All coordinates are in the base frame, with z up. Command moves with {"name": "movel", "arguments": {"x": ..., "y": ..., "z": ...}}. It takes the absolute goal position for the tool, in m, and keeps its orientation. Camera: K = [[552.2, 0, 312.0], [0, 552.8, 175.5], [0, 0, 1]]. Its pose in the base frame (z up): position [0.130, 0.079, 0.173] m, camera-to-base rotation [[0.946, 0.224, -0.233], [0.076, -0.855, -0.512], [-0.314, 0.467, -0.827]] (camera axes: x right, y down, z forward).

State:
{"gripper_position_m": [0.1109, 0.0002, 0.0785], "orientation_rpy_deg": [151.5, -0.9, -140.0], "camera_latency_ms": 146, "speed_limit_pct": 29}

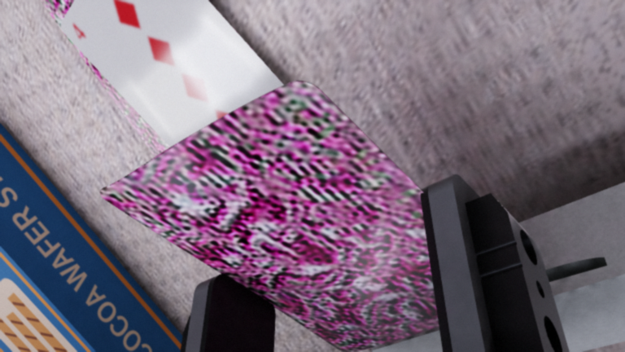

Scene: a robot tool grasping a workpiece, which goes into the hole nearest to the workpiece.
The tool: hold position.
{"name": "movel", "arguments": {"x": 0.1109, "y": 0.0002, "z": 0.0785}}
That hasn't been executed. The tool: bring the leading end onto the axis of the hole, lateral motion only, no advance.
{"name": "movel", "arguments": {"x": 0.1194, "y": 0.0137, "z": 0.0697}}
